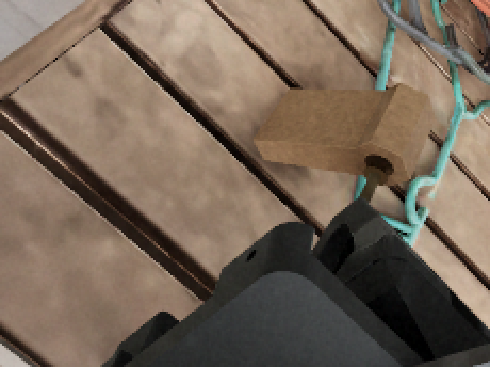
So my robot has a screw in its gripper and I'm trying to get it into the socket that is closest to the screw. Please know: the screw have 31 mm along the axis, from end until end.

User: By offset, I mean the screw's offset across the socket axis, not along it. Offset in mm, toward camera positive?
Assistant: -3 mm

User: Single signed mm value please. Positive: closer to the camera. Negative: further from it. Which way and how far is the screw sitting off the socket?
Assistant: -3

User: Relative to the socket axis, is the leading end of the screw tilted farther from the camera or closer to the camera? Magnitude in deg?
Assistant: farther, 5°

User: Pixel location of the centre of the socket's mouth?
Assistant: (379, 165)

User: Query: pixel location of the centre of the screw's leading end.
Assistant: (377, 170)

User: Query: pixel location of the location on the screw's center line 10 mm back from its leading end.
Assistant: (368, 189)

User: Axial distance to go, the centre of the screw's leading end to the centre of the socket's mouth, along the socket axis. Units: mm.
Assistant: 0 mm

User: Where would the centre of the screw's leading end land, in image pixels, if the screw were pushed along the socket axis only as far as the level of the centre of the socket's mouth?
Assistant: (378, 169)

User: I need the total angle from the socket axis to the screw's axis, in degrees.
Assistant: 5°
